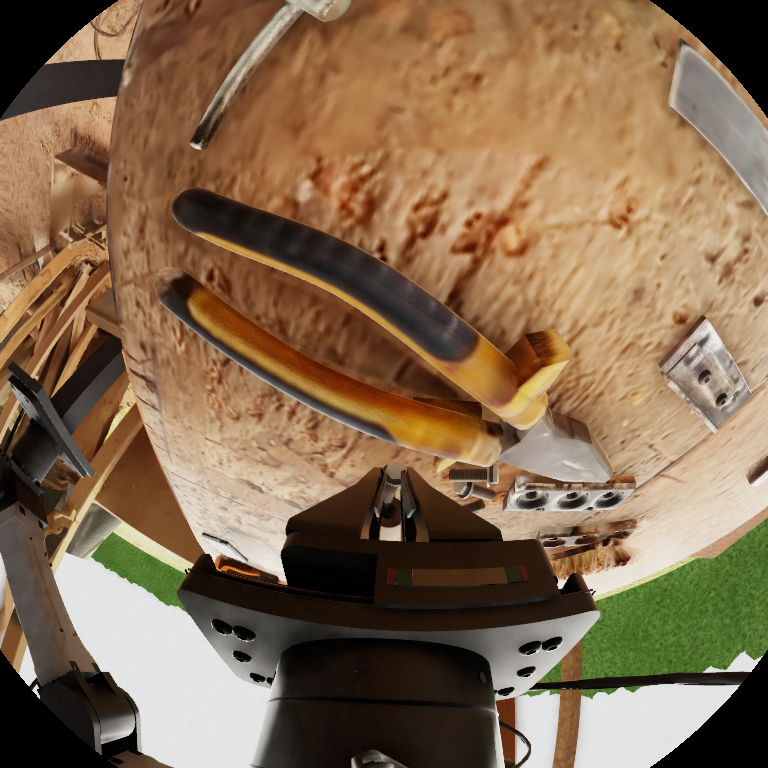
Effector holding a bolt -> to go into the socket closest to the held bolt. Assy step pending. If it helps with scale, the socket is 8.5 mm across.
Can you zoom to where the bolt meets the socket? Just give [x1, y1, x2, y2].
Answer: [350, 440, 450, 540]
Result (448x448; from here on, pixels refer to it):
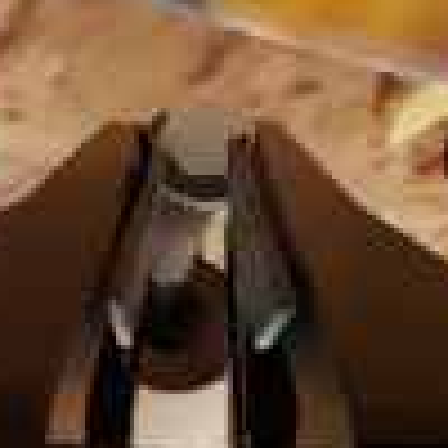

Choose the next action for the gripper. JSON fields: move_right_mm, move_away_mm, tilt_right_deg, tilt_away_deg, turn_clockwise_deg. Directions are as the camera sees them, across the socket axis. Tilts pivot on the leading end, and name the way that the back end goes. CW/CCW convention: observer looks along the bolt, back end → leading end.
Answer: {"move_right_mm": 3.2, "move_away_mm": -5.2, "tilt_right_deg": 0, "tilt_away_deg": -8, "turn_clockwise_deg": 0}

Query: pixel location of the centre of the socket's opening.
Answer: [171, 319]

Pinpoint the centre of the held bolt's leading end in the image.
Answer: [162, 263]

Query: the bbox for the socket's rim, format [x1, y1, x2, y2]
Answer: [136, 287, 206, 351]

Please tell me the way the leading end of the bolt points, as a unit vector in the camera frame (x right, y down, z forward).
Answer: [-0.19, 0.80, 0.57]

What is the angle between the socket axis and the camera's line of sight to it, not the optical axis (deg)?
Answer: 25.5

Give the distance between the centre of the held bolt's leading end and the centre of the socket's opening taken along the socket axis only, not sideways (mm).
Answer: 3

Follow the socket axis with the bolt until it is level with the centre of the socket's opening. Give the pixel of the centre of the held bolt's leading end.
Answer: [159, 274]

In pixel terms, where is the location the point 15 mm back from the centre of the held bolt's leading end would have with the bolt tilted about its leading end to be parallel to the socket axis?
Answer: [182, 203]
